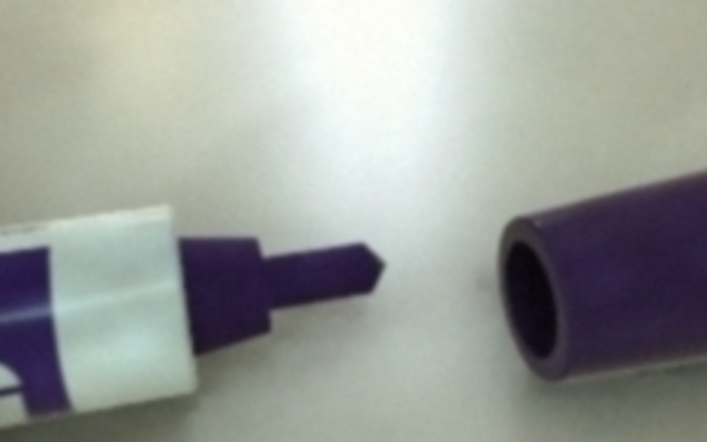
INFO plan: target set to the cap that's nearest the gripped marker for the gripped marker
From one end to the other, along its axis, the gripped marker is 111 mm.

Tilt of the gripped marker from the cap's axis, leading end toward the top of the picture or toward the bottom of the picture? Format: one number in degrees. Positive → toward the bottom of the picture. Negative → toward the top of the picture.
1
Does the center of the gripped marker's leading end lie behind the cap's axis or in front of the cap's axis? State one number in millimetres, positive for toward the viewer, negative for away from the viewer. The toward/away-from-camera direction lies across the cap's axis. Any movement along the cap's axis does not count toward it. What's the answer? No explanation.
-4.0
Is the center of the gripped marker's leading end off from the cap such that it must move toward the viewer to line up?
Yes
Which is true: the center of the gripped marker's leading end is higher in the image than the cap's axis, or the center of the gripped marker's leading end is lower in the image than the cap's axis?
Higher
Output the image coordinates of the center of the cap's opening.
(529, 299)
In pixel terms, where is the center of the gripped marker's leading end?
(386, 264)
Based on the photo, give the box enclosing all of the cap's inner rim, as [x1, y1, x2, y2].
[505, 241, 557, 358]
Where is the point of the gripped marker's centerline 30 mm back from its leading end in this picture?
(57, 317)
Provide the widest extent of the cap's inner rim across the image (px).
120 px
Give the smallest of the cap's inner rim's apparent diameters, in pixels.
45 px
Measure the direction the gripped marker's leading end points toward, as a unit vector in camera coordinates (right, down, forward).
[0.96, -0.13, 0.25]
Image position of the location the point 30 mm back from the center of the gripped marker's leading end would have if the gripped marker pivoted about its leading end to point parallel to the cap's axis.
(58, 324)
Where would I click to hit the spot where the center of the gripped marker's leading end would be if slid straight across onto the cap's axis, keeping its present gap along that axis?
(408, 324)
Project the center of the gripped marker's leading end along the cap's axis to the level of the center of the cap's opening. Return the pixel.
(502, 243)
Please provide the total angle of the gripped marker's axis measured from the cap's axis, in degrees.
1°
